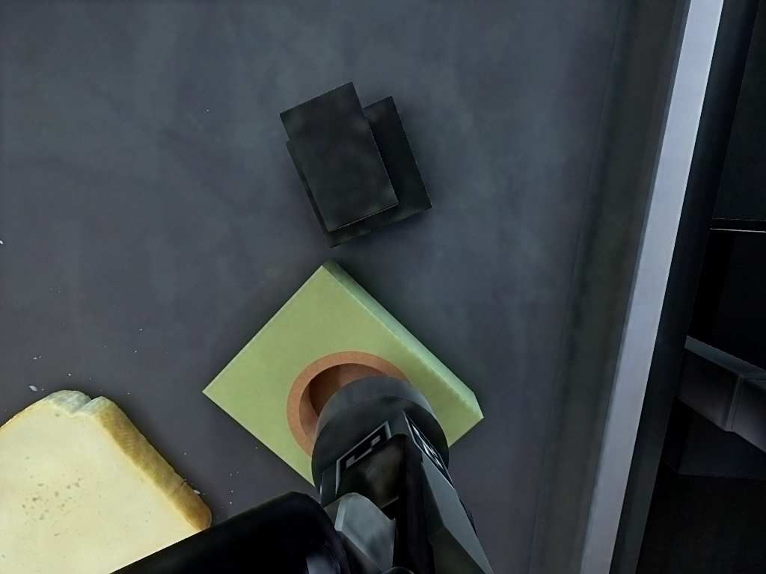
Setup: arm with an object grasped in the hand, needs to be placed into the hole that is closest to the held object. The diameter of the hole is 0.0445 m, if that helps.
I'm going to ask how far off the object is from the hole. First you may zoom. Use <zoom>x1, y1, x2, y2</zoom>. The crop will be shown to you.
<zoom>230, 204, 600, 574</zoom>
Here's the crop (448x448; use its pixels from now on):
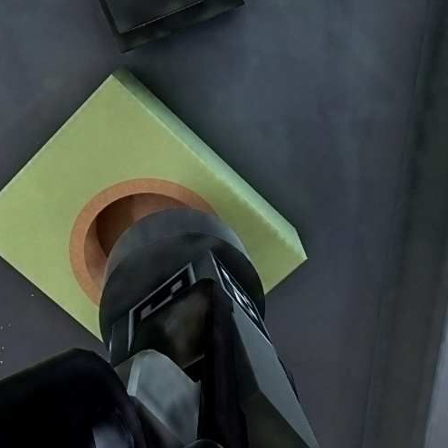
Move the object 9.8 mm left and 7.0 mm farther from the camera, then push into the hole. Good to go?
No. Tilt the object's tail end 7° left and 7° farther from the camera, pivoting on its leading end. Then make that move, and push it straight in.
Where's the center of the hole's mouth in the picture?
(149, 254)
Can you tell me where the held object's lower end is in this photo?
(177, 277)
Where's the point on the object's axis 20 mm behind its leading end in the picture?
(184, 316)
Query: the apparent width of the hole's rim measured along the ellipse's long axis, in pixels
131
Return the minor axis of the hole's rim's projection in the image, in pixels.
118
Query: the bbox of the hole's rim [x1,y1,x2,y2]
[84, 192, 214, 312]
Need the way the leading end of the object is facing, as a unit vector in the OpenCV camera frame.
[-0.11, -0.10, 0.99]
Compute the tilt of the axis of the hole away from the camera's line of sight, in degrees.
31
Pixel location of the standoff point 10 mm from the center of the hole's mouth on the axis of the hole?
(145, 271)
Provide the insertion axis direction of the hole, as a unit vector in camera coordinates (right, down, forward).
[0.04, -0.21, 0.98]
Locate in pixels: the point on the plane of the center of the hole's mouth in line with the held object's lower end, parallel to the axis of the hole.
(180, 240)
